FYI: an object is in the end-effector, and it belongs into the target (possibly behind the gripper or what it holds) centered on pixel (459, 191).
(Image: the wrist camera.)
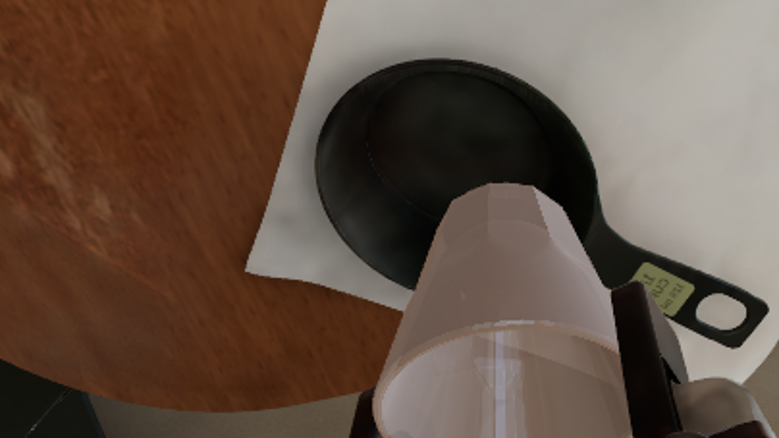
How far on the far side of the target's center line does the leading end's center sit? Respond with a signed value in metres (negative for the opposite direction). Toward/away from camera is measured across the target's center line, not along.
-0.0021

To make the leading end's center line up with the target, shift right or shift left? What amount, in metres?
0.0133 m left

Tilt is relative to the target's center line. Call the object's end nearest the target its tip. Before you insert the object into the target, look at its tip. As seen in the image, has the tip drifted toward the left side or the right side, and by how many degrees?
The left side, 2 degrees

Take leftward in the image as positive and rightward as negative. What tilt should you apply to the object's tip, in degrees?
-2°

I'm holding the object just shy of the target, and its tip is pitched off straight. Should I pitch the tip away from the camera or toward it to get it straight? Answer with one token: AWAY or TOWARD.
AWAY

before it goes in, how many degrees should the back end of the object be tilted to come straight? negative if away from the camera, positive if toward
+16°

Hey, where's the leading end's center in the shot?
(502, 230)

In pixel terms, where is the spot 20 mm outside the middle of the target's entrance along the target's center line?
(456, 218)

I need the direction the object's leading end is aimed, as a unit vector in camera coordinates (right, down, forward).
[-0.05, -0.66, 0.75]

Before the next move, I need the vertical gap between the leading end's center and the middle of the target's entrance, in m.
0.0307
